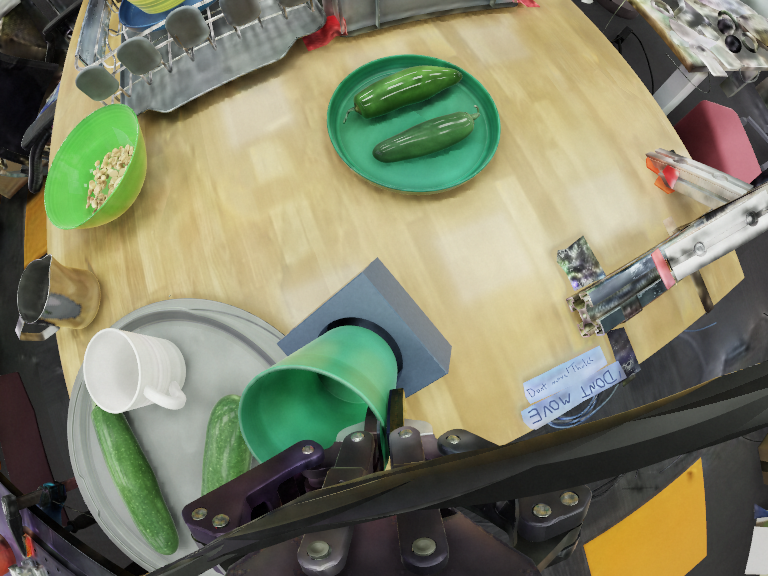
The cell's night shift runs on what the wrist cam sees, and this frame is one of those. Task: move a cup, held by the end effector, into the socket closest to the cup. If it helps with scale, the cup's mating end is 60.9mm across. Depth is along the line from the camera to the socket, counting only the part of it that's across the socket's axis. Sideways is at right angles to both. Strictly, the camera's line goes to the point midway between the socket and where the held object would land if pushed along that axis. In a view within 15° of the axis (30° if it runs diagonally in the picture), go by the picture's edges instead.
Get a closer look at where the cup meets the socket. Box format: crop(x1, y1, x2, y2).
crop(220, 300, 440, 520)
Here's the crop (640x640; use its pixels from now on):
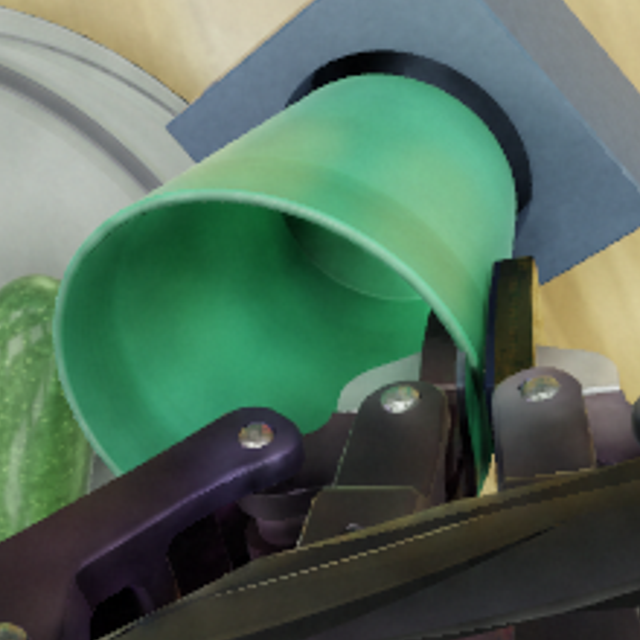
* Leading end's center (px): (390, 192)
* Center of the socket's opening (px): (399, 173)
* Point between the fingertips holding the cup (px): (485, 316)
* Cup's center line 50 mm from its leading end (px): (323, 301)
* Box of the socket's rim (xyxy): [275, 50, 531, 283]
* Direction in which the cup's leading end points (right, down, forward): [0.17, -0.20, 0.96]
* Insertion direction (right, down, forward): [0.23, -0.31, 0.92]
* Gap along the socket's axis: 7.8 mm
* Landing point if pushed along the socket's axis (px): (400, 175)
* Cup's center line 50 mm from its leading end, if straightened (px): (311, 324)
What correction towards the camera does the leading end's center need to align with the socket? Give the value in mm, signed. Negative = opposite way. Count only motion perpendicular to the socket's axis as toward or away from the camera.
0.4
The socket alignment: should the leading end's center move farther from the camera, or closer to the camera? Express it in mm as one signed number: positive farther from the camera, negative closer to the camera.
-0.4
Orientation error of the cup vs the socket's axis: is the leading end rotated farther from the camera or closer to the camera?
Farther
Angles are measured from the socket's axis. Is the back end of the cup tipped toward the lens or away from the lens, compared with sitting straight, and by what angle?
Toward the lens, 7°
